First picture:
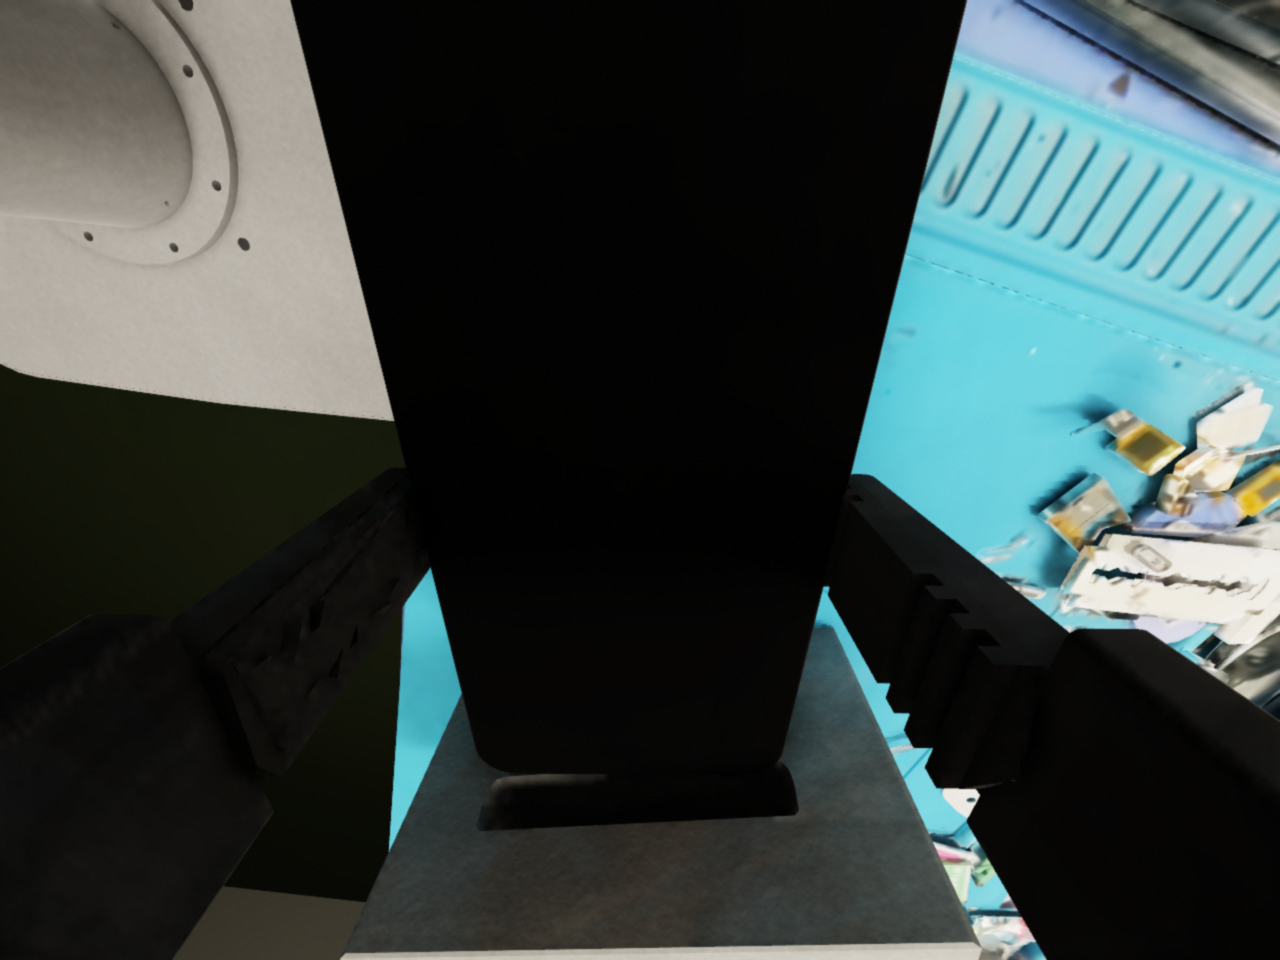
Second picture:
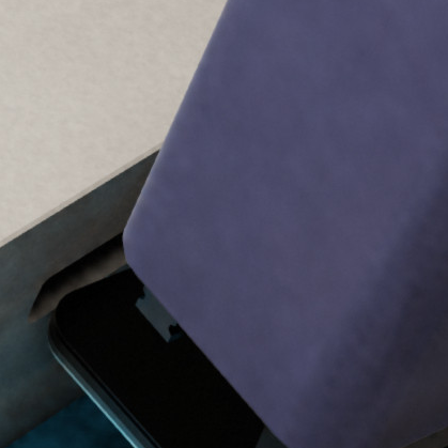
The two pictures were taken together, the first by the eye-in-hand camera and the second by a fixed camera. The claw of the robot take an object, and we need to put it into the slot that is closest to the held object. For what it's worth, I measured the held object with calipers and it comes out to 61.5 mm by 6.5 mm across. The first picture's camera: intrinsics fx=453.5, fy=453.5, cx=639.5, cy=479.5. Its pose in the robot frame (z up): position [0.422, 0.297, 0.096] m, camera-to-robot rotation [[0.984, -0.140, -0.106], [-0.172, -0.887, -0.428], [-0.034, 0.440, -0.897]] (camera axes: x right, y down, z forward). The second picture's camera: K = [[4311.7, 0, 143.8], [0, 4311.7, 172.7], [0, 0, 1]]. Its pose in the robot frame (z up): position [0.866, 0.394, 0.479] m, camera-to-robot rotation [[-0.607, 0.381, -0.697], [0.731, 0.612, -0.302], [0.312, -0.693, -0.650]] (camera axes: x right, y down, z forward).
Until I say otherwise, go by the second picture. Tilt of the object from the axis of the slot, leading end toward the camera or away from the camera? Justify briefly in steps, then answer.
If it were straight, the object would be seen about 73° from end-on
It's seen about 65° from end-on
Its back end leans 73 - 65 = 8° toward the camera, so its leading end points away from the camera
Final answer: away

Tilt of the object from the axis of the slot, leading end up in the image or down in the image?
up

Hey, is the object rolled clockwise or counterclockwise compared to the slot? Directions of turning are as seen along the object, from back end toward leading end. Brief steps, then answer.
Across its leading end, its midline runs from [45, 309] to [303, 205]
Matched to the slot, that would run from [47, 304] to [301, 210]
So it's rolled about 2° counterclockwise
Final answer: counterclockwise

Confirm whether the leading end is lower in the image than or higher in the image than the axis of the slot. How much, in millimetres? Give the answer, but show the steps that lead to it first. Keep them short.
Leading end at [177, 256], slot at [164, 222]
Gap along the axis ≈ 4.4 mm
Pushed straight in, it lands at [156, 238]
Its miss has a component of 17.7 px down in the image
Scale that way ≈ 6.44 px/mm
Offset = 17.7 / 6.44 = 2.7 mm
Final answer: lower, 2.7 mm

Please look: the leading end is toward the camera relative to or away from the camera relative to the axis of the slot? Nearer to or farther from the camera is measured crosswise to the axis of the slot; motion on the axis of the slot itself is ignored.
away

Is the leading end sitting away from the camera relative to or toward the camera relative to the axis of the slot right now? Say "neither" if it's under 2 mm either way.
away
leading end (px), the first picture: [629, 763]
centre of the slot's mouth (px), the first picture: [632, 794]
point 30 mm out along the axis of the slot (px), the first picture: [602, 695]
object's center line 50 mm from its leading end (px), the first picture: [629, 574]
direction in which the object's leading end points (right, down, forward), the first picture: [-0.01, 0.89, 0.45]
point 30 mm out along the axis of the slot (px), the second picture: [308, 343]
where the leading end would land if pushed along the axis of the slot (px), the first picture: [633, 775]
